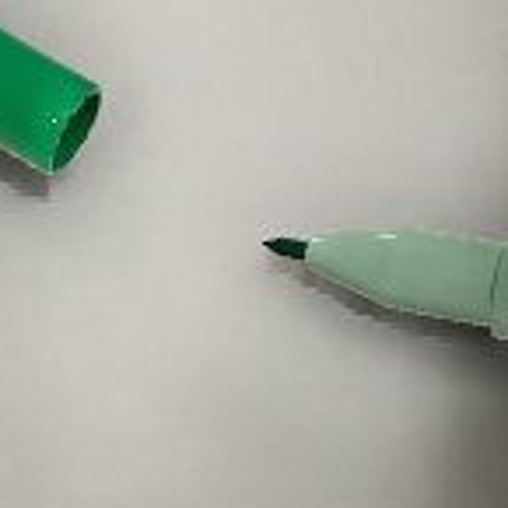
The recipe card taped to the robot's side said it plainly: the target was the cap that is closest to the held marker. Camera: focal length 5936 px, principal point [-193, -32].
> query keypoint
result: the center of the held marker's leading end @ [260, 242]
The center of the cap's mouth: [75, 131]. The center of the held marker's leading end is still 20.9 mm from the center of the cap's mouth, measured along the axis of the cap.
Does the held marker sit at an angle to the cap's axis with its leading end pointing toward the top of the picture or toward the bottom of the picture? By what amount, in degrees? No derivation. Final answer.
20 deg down
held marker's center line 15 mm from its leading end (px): [405, 268]
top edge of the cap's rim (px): [98, 92]
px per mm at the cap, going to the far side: 2.5
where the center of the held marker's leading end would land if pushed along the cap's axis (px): [84, 141]
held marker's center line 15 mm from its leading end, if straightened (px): [388, 316]
